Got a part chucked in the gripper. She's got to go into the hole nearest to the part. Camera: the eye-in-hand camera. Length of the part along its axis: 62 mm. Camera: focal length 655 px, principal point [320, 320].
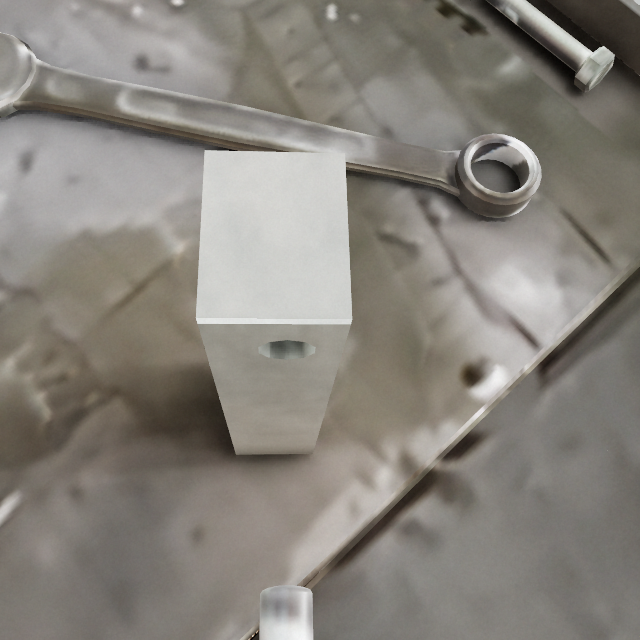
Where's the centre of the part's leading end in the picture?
[286, 585]
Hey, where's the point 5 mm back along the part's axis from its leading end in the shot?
[286, 631]
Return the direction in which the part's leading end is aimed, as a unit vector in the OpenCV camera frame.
[-0.02, -0.90, 0.44]
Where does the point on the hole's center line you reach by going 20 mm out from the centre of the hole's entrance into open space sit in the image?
[287, 514]
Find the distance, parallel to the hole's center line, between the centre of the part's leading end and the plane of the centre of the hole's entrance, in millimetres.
27.6 mm
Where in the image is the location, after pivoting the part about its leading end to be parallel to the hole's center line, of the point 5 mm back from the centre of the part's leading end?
[286, 631]
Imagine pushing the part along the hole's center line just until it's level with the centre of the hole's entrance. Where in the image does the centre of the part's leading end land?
[285, 366]
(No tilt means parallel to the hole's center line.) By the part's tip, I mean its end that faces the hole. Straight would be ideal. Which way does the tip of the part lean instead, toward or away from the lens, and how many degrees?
Away from the lens, 4.4°
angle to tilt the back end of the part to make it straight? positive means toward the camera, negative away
-4.4°
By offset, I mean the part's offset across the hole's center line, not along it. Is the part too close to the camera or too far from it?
Too far
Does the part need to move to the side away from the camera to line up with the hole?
No
